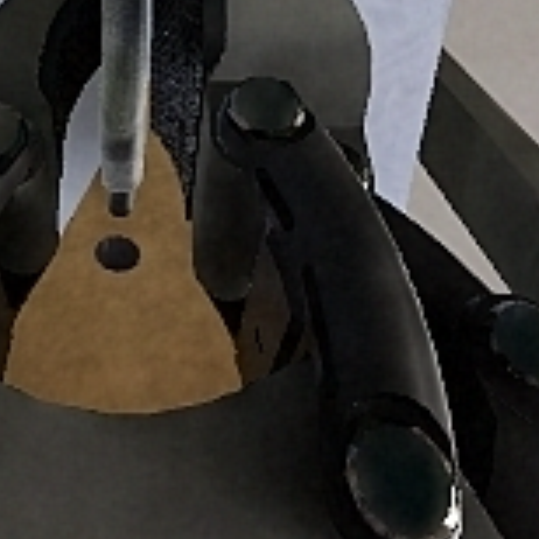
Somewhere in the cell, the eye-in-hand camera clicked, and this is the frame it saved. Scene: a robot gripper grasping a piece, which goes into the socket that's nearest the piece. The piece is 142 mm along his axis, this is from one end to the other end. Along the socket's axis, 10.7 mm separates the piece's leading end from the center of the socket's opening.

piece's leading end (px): (120, 206)
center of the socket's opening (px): (117, 253)
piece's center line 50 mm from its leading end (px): (126, 43)
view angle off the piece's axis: 38°
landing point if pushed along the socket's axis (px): (117, 241)
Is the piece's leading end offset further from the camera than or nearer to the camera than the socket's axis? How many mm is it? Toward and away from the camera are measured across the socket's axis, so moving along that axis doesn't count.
further, 3.8 mm
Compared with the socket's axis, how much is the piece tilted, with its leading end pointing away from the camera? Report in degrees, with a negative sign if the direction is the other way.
+9
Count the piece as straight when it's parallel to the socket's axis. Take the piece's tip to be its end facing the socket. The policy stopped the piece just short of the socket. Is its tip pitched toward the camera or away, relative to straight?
Its tip is pitched away from the camera.
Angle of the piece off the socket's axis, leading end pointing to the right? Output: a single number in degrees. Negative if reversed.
+1
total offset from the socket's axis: 3.8 mm
